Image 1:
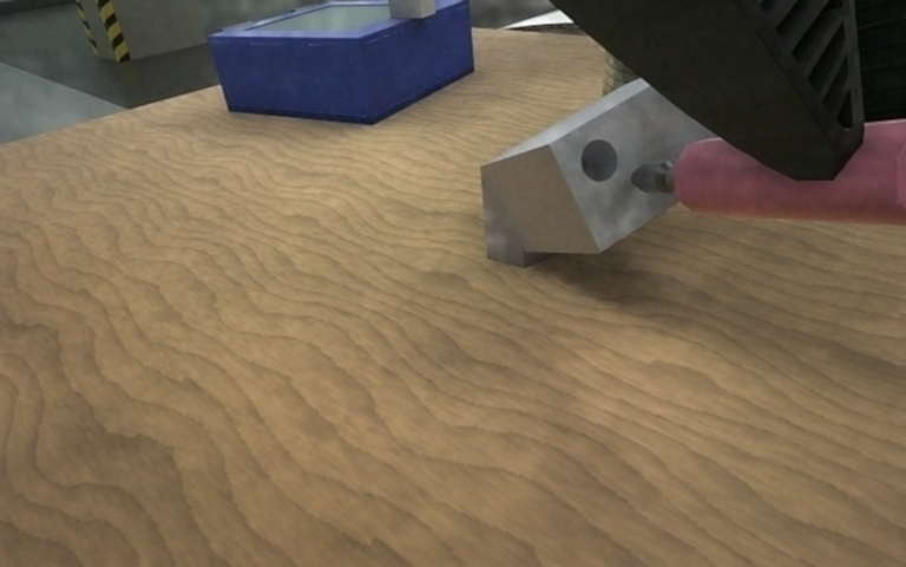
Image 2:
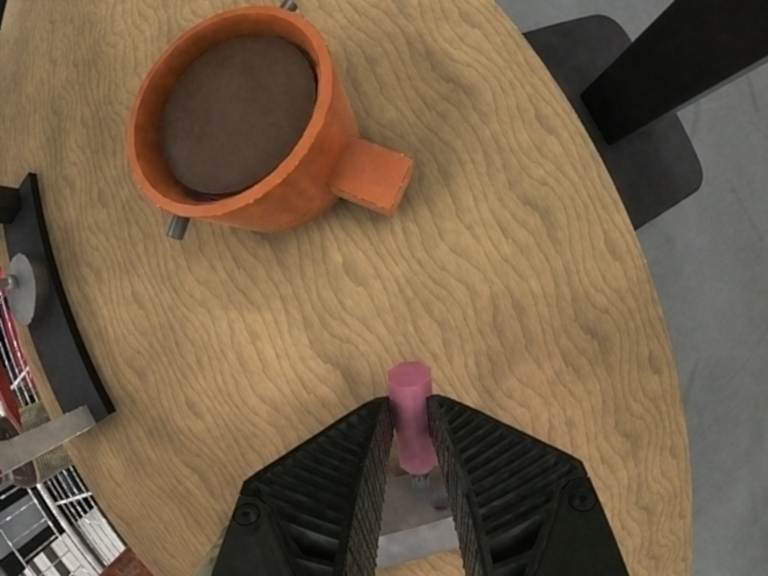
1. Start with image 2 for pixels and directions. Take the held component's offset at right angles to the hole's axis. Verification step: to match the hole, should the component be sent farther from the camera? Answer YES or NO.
NO
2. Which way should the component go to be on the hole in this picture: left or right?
right
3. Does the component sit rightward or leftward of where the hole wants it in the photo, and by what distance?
Leftward, 6.9 mm
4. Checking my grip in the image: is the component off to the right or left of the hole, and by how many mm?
Left, 6.9 mm
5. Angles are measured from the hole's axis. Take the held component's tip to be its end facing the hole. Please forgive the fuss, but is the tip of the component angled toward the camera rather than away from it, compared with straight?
Yes
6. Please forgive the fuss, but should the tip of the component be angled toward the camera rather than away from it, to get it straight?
No
